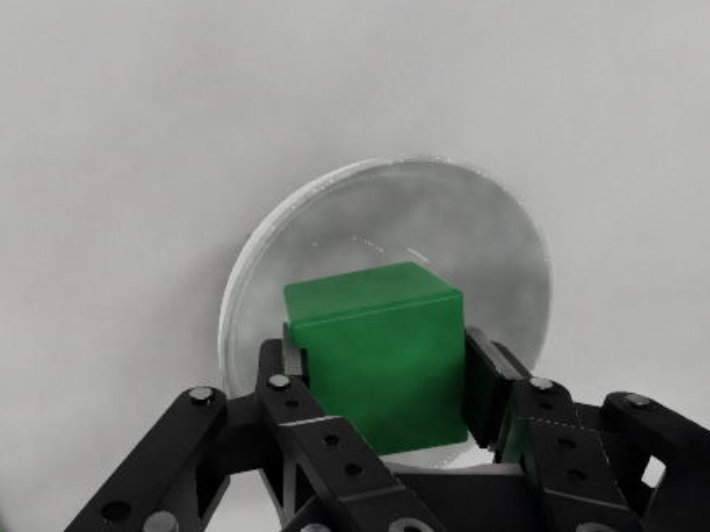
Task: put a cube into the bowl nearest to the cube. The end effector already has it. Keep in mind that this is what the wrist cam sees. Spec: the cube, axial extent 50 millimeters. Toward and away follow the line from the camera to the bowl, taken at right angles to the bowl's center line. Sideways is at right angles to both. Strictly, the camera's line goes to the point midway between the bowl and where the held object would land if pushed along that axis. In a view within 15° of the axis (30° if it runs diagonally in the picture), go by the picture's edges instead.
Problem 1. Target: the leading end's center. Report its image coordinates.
(355, 334)

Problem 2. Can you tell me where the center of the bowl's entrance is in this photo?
(394, 348)

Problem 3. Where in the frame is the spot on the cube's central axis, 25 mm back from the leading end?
(367, 356)

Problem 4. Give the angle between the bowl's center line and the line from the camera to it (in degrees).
36

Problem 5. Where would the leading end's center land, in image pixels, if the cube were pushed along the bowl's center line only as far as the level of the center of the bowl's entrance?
(343, 324)

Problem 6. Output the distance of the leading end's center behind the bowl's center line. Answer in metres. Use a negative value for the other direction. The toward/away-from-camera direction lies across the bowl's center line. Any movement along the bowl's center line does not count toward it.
-0.027

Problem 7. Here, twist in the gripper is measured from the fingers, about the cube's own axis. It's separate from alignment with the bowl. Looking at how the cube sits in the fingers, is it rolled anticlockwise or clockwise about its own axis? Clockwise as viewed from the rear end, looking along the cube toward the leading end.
anticlockwise

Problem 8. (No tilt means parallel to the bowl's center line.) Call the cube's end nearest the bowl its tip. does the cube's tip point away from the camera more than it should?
yes

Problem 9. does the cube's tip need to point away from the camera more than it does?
no
